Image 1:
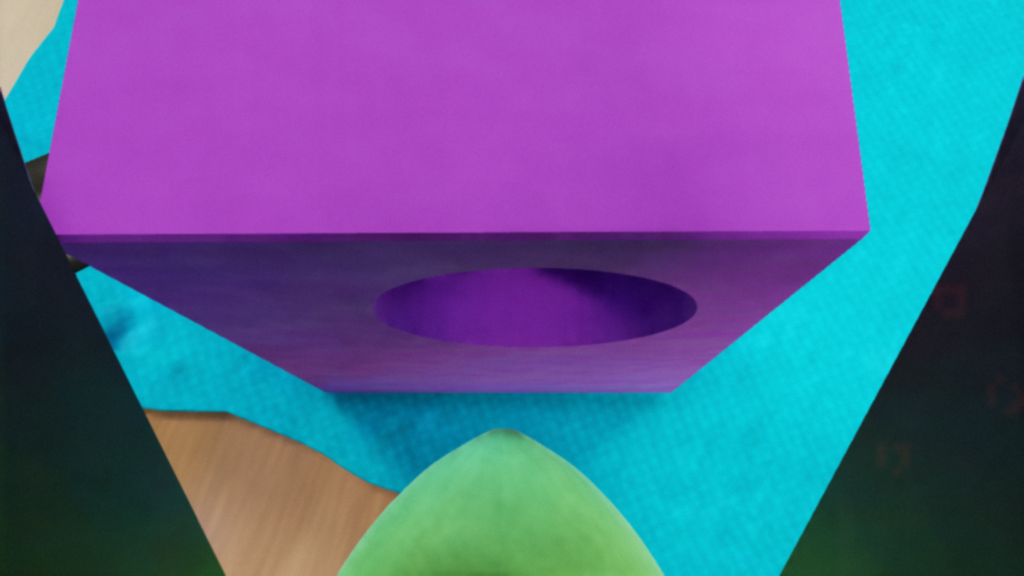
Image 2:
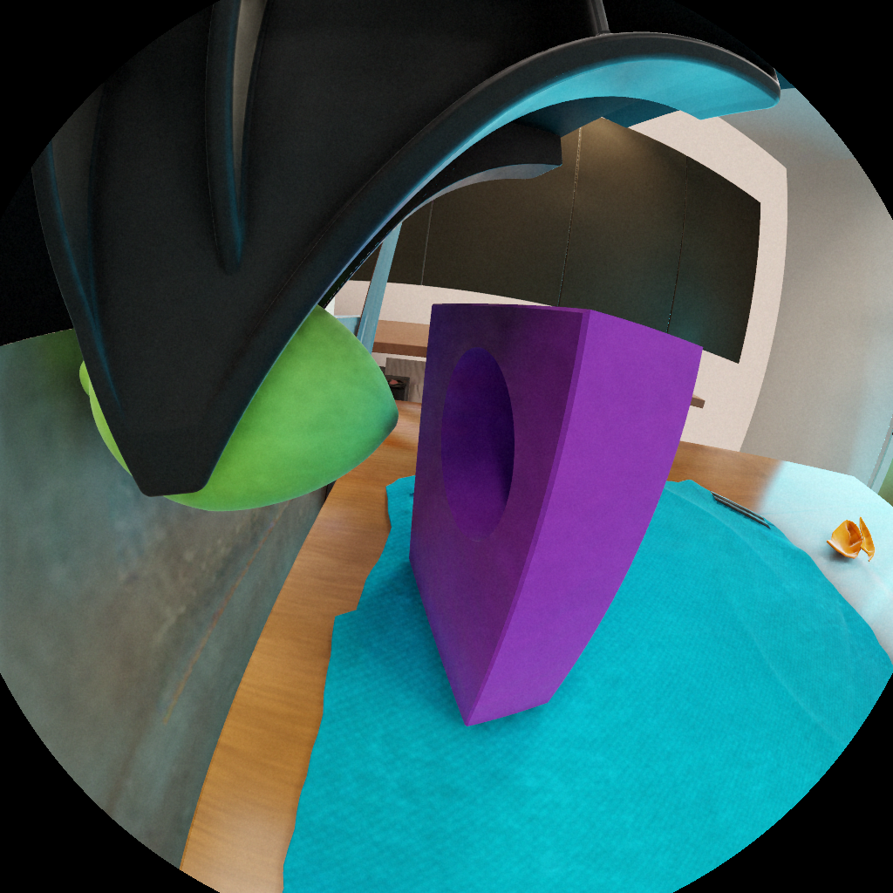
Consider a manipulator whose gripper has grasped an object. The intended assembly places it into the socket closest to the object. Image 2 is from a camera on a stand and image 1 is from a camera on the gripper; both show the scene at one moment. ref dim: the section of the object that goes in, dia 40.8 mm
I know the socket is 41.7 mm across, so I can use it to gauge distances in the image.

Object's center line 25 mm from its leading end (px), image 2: (279, 399)
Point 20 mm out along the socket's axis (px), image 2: (375, 444)
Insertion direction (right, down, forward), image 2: [0.95, 0.00, 0.30]
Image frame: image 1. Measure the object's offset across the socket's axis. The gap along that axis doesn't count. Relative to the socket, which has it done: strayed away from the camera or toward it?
toward
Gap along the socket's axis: 15.0 mm
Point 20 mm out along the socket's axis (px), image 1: (534, 472)
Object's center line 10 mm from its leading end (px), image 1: (502, 514)
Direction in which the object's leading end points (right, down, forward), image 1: [0.00, -0.91, 0.42]
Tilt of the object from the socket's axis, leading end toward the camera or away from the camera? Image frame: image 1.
Away
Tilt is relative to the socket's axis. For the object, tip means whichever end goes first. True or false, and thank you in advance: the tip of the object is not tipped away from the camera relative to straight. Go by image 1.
False
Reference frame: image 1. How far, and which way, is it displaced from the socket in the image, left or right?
3.8 mm left
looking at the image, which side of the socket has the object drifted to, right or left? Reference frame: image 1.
left
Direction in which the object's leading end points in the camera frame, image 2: [0.92, 0.14, 0.36]
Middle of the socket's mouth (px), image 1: (533, 315)
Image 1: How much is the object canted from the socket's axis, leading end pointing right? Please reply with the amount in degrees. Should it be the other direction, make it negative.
0
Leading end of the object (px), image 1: (503, 428)
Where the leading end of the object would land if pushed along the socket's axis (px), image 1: (504, 307)
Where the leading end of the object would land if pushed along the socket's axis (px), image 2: (465, 420)
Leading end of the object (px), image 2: (398, 419)
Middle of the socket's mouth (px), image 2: (468, 444)
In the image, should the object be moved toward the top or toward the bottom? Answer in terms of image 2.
Bottom
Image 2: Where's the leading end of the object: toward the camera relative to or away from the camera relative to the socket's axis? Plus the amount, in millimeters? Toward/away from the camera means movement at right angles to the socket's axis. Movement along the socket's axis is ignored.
Away, 2.1 mm
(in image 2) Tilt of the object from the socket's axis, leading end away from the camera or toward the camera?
Away
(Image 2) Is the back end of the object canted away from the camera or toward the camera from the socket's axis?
Toward
